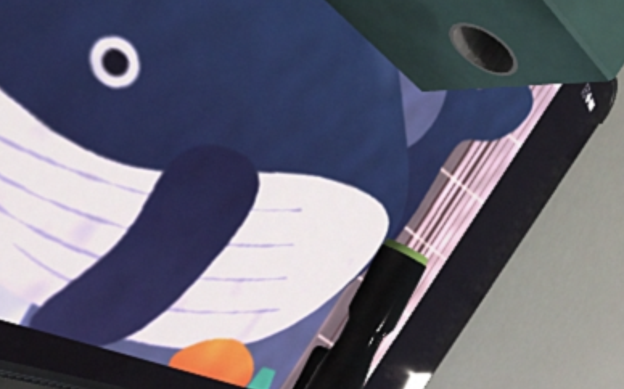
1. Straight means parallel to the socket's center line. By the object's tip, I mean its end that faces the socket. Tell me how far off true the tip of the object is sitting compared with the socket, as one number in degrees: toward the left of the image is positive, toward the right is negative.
6°
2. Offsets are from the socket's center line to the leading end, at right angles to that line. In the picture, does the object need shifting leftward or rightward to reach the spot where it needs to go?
It needs shifting leftward.
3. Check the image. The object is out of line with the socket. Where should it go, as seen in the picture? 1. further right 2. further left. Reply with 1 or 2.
2
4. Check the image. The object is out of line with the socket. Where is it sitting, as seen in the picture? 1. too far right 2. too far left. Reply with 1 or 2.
1
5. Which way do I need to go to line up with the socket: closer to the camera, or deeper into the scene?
Closer to the camera.
